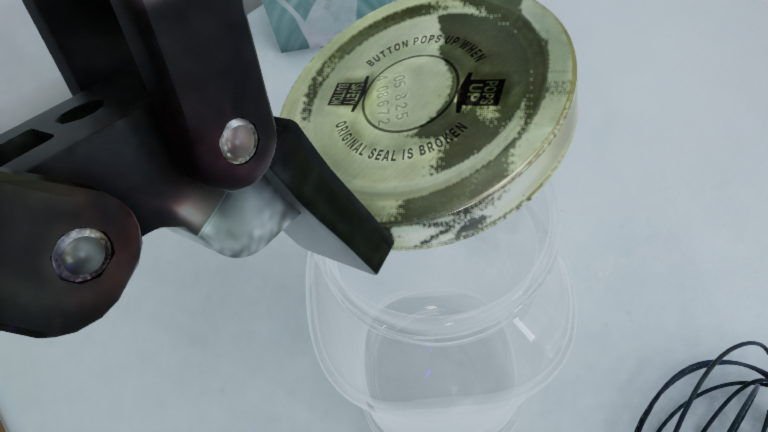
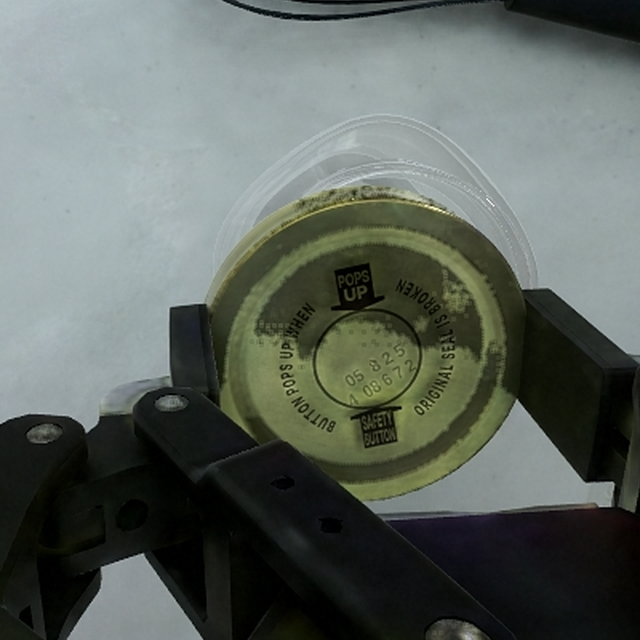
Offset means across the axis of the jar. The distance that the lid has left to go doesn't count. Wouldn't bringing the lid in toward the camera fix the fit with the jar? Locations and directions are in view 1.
Yes

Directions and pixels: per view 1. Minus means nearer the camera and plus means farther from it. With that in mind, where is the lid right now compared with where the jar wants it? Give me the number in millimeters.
+12.9 mm

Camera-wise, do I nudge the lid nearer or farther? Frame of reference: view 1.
nearer

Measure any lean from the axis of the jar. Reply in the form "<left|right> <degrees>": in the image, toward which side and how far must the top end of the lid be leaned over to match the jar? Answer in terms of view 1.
right 14.5

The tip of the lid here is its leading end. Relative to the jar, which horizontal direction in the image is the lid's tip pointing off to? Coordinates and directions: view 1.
Right
